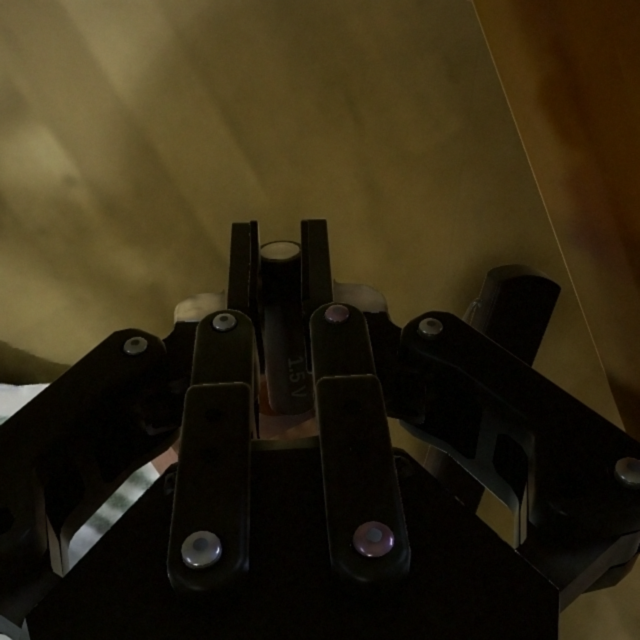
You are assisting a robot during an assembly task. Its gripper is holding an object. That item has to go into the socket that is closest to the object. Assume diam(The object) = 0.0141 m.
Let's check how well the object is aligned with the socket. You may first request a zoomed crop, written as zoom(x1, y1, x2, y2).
zoom(240, 240, 460, 460)
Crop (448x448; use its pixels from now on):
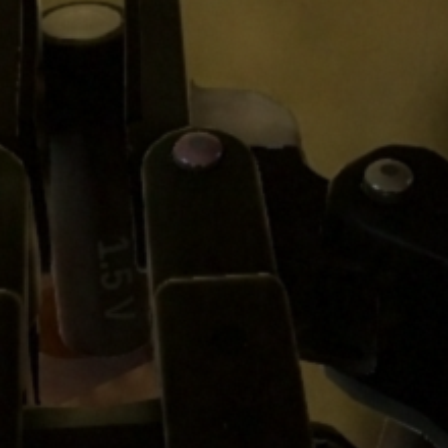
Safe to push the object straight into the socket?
Not yet. Tilt the object's rear end 6° to the right and 9° toward the viewer, pivoting on its leading end. Shift the object 5.7 mm to the left and 3.9 mm away from the viewer. Then guide it straight in.
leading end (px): (109, 336)
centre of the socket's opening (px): (70, 320)
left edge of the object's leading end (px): (62, 339)
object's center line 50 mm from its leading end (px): (81, 24)
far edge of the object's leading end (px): (110, 308)
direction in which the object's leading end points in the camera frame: [0.05, 0.86, 0.51]
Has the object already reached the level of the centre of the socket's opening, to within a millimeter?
yes
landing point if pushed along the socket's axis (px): (109, 341)
